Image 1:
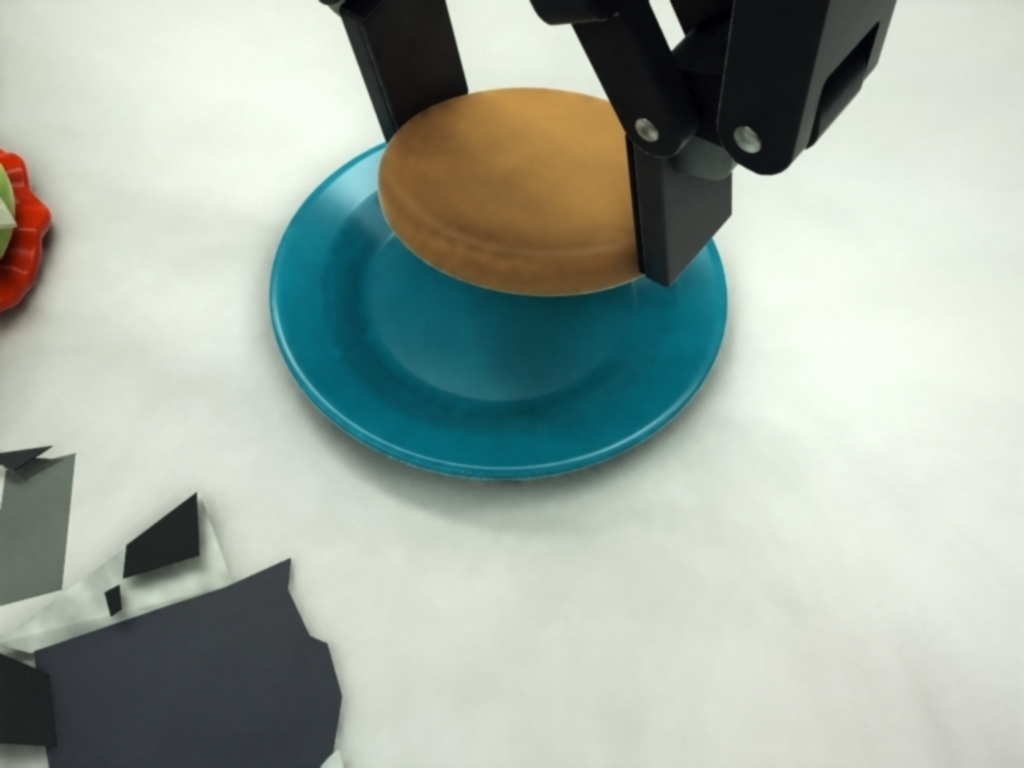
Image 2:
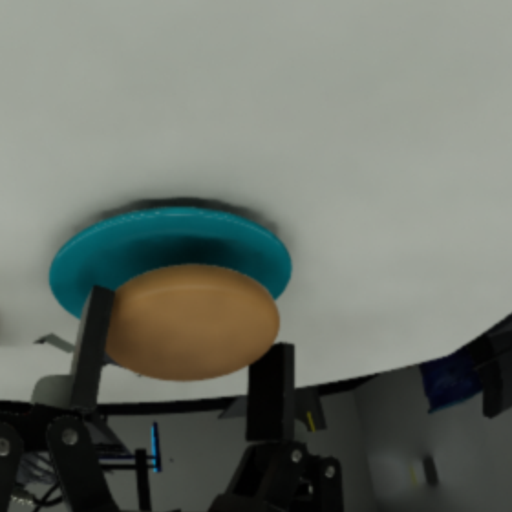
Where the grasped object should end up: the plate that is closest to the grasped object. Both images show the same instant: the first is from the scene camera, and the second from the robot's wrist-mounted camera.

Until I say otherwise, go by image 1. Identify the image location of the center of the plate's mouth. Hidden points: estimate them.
(498, 274)
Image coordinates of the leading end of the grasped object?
(536, 203)
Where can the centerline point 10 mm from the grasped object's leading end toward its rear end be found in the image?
(539, 162)
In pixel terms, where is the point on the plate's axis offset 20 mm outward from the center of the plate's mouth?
(500, 212)
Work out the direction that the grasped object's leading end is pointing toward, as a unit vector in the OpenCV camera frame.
[-0.05, 0.71, 0.70]
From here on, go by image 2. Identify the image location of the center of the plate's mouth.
(170, 292)
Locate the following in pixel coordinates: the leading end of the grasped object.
(188, 321)
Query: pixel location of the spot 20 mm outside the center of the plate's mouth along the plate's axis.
(174, 337)
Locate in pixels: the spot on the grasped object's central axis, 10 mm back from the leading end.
(190, 344)
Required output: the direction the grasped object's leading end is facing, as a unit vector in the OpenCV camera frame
[-0.10, -0.68, 0.72]
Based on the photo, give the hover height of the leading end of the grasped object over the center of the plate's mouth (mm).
16.9 mm
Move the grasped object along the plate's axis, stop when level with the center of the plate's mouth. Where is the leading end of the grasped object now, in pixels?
(185, 282)
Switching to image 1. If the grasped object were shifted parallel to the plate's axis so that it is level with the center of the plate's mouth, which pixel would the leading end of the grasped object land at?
(532, 256)
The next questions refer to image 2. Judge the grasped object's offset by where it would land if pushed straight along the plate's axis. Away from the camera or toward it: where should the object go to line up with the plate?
Away from it
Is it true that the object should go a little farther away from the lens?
Yes
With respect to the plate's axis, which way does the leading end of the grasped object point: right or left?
Right
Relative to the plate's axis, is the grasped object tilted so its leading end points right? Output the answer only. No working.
Yes
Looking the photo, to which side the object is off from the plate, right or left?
Right
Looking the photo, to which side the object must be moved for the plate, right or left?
Left
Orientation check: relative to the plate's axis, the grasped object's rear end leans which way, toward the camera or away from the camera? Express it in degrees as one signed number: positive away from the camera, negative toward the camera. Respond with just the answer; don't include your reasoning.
-11
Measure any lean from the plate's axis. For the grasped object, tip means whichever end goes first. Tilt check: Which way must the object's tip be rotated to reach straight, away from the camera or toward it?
The tip must be rotated 11° toward the camera.
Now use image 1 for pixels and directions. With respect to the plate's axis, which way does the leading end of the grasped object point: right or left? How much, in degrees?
Left, 1°
